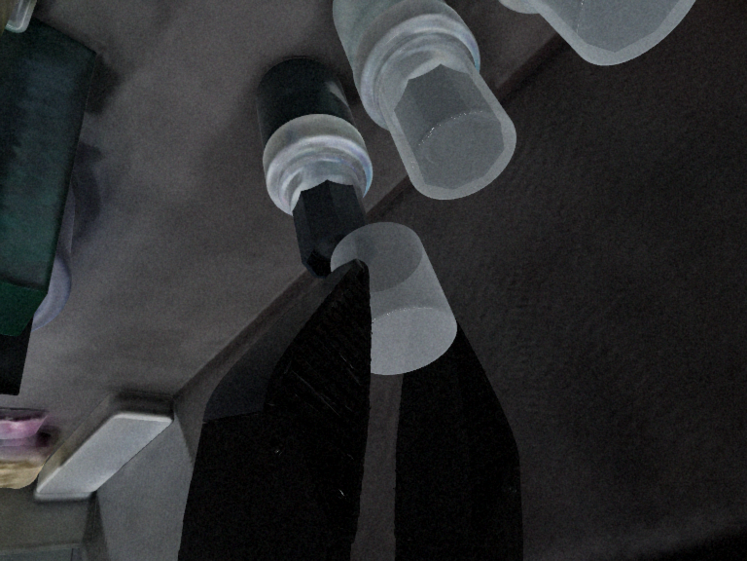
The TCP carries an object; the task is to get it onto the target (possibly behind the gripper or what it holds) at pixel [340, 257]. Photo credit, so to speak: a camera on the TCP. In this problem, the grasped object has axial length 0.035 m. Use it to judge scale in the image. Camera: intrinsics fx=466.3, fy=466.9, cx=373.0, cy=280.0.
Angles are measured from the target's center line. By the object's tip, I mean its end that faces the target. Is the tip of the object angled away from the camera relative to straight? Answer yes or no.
yes
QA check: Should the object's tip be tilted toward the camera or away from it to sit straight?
The tip should be tilted 8° toward the camera.
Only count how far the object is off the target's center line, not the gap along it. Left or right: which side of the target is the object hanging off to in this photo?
right
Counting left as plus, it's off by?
-11.5 mm
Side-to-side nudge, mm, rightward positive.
-11.5 mm
